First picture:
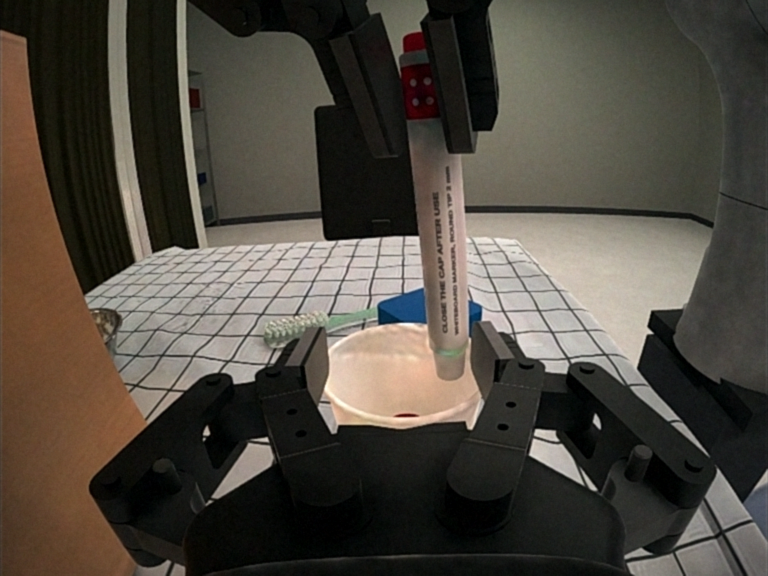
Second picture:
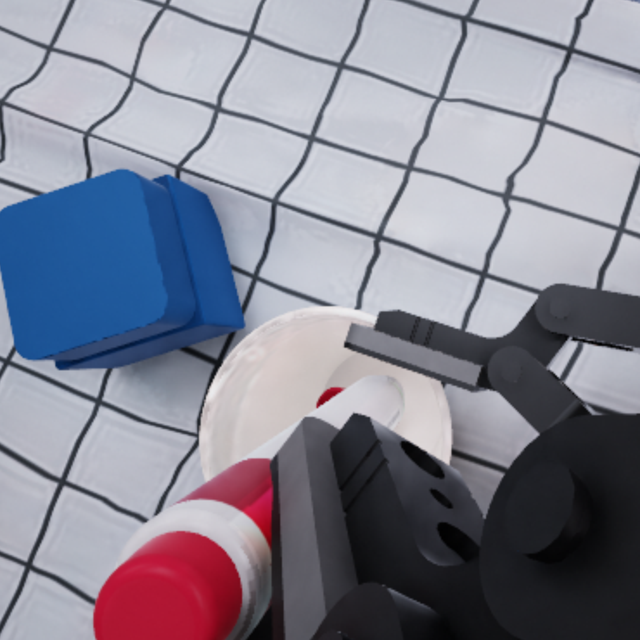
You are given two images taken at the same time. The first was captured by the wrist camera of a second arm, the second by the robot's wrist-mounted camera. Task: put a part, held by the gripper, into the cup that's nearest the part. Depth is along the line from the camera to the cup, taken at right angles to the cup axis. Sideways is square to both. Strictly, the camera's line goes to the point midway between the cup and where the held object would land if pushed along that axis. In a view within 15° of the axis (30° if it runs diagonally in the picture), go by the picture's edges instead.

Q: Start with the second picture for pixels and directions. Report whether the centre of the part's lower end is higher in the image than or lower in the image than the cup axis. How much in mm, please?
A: Higher, 4.0 mm
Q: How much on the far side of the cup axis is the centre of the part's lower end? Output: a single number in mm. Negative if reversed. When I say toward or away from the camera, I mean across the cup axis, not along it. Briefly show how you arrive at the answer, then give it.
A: The second picture: leading end at (384, 395), cup at (321, 435)
The first picture: leading end at (450, 372), cup at (404, 363)
Let g be the gap along the axis, d the offset away from the second picture's camera, and s the offset downward in the second picture
s ≈ -4.0 mm
In the second picture it looks -19.8 mm out along the axis: 0.32 g + 0.95 d + 0.03 s = -19.8
In the first picture it looks -4.1 mm out along the axis: 0.83 g + 0.43 d - 0.37 s = -4.1
Solving: g = 4.9 mm, d = -22.4 mm
Answer: -22.4
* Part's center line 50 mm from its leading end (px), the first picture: (443, 253)
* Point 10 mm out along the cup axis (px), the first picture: (404, 343)
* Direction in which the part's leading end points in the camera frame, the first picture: [0.13, 0.89, 0.44]
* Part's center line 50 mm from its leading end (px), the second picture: (342, 436)
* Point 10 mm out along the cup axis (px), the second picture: (310, 440)
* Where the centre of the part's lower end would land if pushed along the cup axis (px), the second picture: (388, 394)
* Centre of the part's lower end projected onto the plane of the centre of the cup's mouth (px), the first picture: (449, 381)
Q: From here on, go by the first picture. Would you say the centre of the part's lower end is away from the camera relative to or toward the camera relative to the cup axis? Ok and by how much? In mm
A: Toward, 13.0 mm
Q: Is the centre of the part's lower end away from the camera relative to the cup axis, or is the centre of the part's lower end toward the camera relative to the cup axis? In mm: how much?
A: Toward, 13.0 mm
